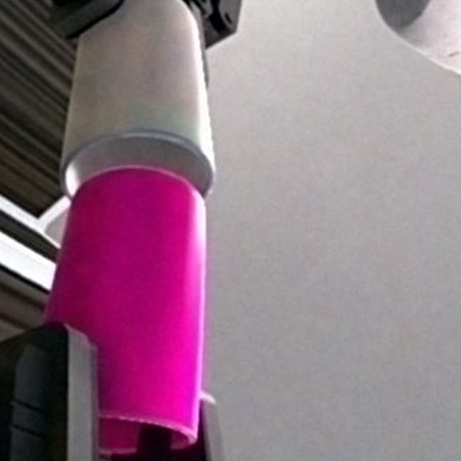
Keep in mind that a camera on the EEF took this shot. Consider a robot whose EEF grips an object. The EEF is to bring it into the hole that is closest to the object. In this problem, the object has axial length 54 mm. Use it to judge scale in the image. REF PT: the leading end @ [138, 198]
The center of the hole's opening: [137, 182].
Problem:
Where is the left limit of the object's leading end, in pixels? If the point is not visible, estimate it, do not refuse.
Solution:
[78, 195]

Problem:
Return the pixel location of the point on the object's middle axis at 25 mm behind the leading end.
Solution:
[129, 298]

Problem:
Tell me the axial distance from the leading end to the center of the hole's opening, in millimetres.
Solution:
5.6

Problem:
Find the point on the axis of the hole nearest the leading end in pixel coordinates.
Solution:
[137, 202]

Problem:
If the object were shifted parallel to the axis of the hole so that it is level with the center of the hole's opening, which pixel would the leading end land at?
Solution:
[138, 178]

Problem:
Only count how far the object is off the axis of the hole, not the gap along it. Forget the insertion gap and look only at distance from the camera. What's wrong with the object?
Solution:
Too close to the camera.

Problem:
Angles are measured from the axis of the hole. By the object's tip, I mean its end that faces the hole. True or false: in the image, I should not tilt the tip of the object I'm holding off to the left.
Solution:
False

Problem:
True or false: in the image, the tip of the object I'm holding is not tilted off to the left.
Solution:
True
